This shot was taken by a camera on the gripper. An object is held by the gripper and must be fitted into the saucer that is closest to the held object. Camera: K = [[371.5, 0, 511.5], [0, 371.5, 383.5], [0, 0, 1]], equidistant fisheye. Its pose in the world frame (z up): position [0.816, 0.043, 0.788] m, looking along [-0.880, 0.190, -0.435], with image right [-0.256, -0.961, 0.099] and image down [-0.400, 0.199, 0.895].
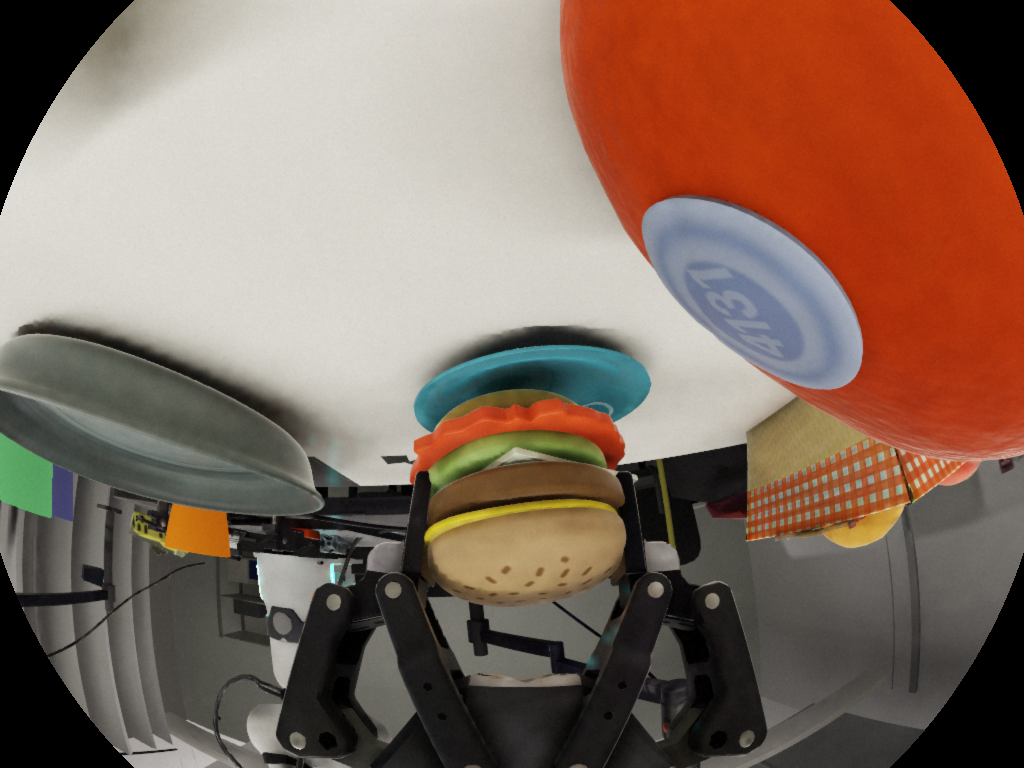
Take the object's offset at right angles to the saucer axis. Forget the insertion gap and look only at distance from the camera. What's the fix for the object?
Move it away from the camera.
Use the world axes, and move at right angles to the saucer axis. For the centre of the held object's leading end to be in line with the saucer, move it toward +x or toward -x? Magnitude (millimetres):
-x, 5.8 mm
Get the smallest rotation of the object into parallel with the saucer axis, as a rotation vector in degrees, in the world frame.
[-4, -14, 0]
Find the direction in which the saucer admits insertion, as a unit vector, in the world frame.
[0.00, 0.00, -1.00]
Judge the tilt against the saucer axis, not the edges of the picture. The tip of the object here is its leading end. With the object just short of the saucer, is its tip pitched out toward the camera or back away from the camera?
Back away from the camera
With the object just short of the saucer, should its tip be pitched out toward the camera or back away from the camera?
Out toward the camera
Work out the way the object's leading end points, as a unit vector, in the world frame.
[-0.24, 0.08, -0.97]
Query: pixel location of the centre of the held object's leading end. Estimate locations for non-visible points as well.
x=511, y=433
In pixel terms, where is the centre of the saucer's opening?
x=536, y=410
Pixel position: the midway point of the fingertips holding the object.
x=523, y=471
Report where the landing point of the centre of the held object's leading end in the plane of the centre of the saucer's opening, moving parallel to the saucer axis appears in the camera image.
x=508, y=410
